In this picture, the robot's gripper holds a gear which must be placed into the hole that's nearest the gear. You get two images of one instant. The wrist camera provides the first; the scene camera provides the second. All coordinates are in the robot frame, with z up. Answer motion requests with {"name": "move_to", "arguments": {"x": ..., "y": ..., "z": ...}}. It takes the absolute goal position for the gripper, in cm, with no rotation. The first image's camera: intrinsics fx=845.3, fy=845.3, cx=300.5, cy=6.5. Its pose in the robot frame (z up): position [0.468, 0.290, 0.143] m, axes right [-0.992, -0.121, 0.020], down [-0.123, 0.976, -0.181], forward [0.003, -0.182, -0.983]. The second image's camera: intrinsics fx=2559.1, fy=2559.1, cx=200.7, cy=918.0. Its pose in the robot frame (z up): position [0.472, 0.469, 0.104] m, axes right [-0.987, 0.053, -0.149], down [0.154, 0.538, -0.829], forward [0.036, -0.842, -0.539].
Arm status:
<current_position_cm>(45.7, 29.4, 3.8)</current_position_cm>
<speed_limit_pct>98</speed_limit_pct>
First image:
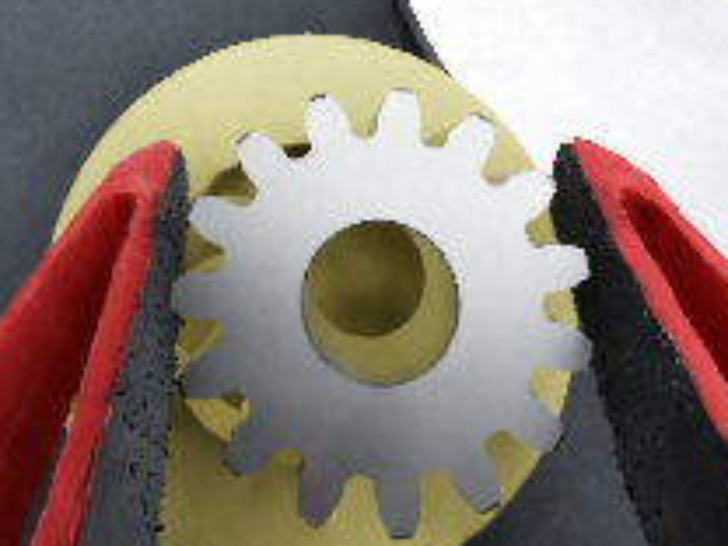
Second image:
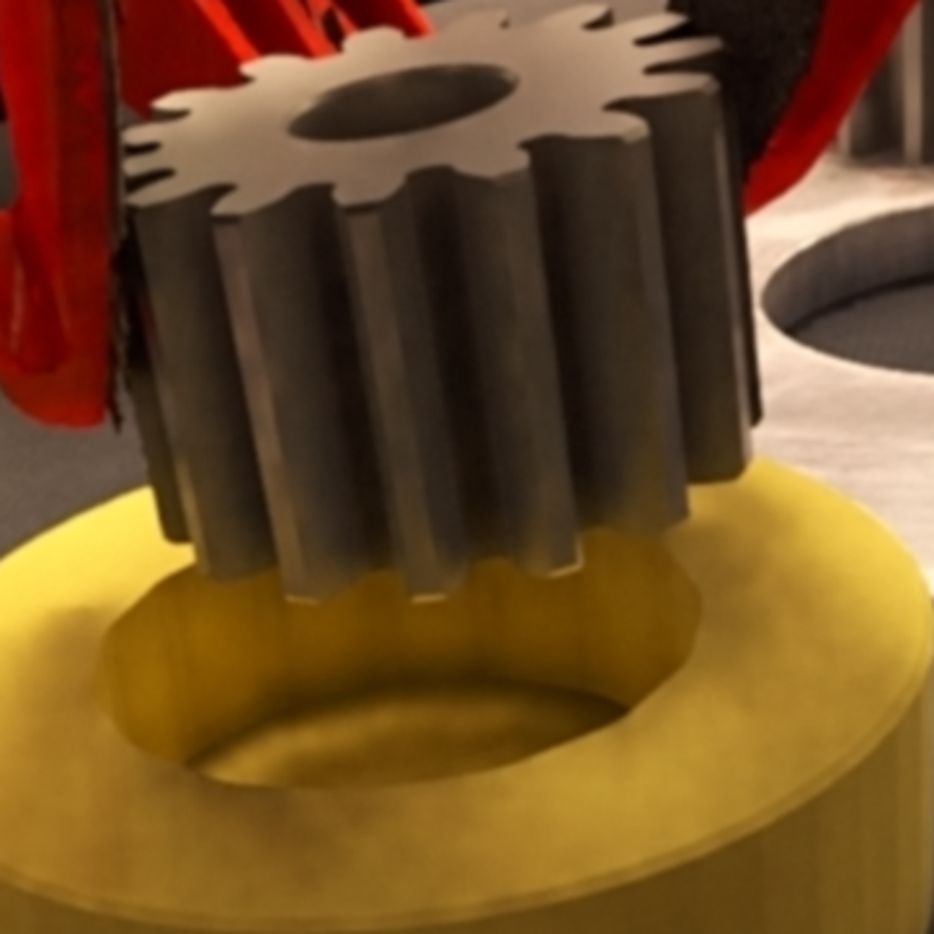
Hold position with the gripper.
{"name": "move_to", "arguments": {"x": 45.7, "y": 29.4, "z": 3.8}}
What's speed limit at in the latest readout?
98%
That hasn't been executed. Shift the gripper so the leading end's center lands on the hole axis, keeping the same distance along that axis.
{"name": "move_to", "arguments": {"x": 46.3, "y": 29.9, "z": 3.8}}
